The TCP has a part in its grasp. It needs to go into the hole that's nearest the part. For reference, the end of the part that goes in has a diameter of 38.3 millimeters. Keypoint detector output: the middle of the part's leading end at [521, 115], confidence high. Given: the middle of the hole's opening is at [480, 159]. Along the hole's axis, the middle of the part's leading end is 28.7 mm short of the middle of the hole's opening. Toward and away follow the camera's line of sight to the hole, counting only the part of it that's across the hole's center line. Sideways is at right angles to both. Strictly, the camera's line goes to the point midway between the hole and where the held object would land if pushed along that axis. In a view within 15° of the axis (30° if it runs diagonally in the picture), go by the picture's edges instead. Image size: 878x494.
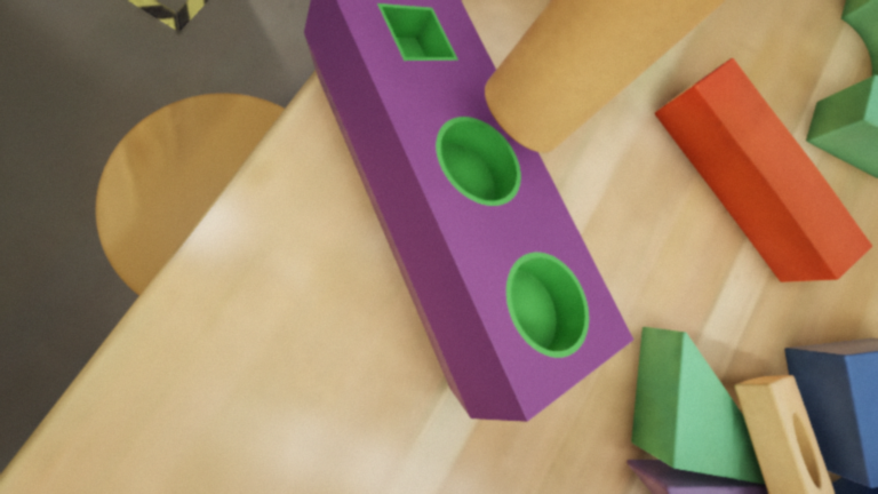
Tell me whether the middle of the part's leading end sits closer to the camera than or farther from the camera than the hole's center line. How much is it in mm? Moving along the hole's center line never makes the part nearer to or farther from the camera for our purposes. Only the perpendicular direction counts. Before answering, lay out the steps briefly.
Leading end at [521, 115], hole at [480, 159]
Gap along the axis ≈ 28.7 mm
Pushed straight in, it lands at [482, 153]
Its miss has a component of 6.0 px farther from the camera
Scale that way ≈ 1.52 px/mm
Offset = 6.0 / 1.52 = 3.9 mm
Answer: farther, 3.9 mm
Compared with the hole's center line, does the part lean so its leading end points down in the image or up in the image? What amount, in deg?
down, 2 degrees
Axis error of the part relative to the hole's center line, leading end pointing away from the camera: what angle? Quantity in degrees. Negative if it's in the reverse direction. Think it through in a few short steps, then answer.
If it were straight, the part would be seen about 55° from end-on
It's seen about 63° from end-on
Its tail end leans 63 - 55 = 8° farther from the camera, so its leading end points closer to the camera
Answer: -8
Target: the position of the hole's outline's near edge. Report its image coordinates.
[456, 183]
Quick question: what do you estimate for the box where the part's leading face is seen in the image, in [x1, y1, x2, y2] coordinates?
[483, 78, 556, 154]
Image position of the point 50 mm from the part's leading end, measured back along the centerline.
[630, 2]
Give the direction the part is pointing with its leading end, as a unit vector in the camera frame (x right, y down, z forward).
[-0.51, 0.44, 0.74]
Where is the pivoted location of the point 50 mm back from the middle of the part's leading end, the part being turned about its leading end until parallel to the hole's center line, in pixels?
[627, 11]
